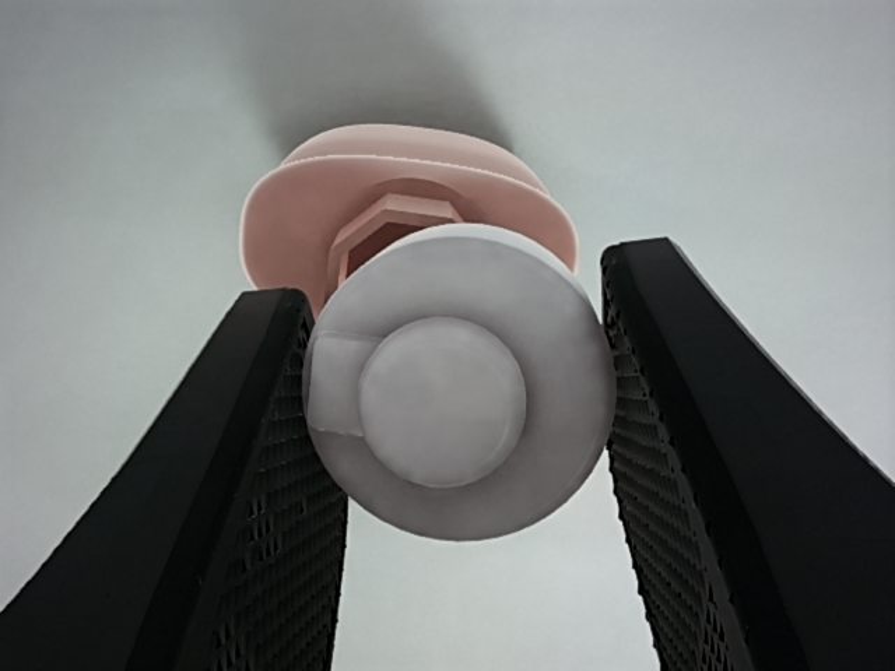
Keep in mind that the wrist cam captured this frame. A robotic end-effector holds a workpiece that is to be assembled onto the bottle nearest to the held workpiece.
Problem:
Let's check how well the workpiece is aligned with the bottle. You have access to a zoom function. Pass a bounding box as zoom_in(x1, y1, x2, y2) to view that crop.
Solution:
zoom_in(180, 60, 660, 540)
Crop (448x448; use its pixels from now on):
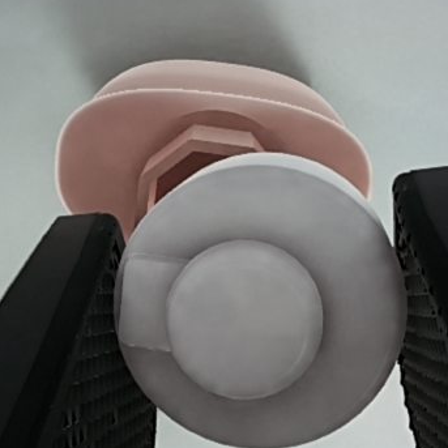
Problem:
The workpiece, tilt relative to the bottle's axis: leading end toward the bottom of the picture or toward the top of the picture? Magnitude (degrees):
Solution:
down, 5°
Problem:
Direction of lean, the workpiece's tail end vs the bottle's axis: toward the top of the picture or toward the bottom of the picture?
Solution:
up
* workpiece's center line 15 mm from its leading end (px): (257, 317)
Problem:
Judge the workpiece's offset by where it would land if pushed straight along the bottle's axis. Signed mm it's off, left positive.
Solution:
-5.8 mm
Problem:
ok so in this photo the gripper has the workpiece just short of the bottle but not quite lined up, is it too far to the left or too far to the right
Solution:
too far to the right
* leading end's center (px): (267, 276)
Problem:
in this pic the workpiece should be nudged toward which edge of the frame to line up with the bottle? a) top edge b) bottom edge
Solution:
a
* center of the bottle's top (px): (212, 217)
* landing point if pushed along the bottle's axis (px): (259, 227)
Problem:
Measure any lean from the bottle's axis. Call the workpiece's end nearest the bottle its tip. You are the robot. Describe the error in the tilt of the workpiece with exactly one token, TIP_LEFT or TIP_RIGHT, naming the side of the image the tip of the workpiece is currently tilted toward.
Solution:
TIP_RIGHT
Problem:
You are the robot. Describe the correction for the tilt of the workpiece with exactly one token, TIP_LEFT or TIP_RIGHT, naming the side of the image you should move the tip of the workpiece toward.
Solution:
TIP_LEFT
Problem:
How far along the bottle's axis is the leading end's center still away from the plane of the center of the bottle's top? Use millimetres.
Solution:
Can't tell exactly when looking along the axis: probably 18 to 29 mm. A side view would settle it.
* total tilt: 8°
